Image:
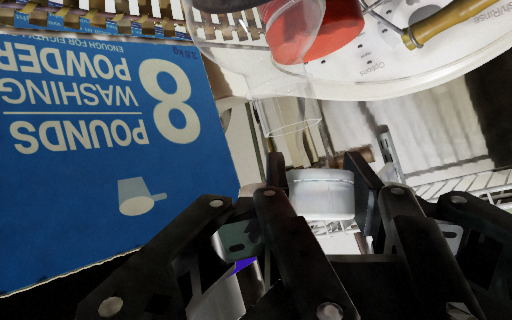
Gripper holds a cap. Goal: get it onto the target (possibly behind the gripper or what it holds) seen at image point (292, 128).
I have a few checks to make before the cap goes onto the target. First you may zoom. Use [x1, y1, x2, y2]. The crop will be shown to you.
[230, 70, 400, 240]
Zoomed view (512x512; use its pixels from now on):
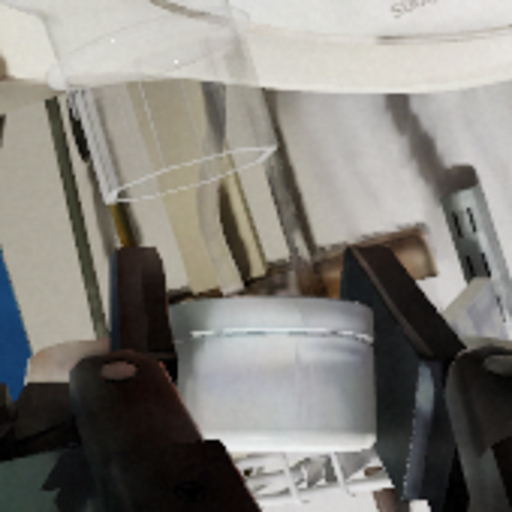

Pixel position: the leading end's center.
(262, 313)

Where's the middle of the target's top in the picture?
(188, 176)

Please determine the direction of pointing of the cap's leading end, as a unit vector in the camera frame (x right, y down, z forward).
[0.00, -0.98, 0.20]

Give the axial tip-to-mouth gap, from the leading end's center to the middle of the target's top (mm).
22.0

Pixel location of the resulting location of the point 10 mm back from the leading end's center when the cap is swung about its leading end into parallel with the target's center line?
(282, 380)

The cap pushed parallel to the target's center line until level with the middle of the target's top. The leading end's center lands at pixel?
(219, 169)

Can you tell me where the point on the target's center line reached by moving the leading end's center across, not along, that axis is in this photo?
(232, 322)

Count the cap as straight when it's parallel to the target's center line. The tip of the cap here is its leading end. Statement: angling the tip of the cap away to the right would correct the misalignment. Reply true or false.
false

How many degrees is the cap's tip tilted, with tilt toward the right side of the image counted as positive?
14.5°

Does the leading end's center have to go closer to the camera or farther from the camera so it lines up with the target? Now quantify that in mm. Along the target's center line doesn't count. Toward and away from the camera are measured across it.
Can't tell exactly from this view: somewhere between 15.0 mm closer and 1.0 mm closer. I'd look again from closer, or from another side.

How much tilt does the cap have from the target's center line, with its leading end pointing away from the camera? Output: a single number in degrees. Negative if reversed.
9.4
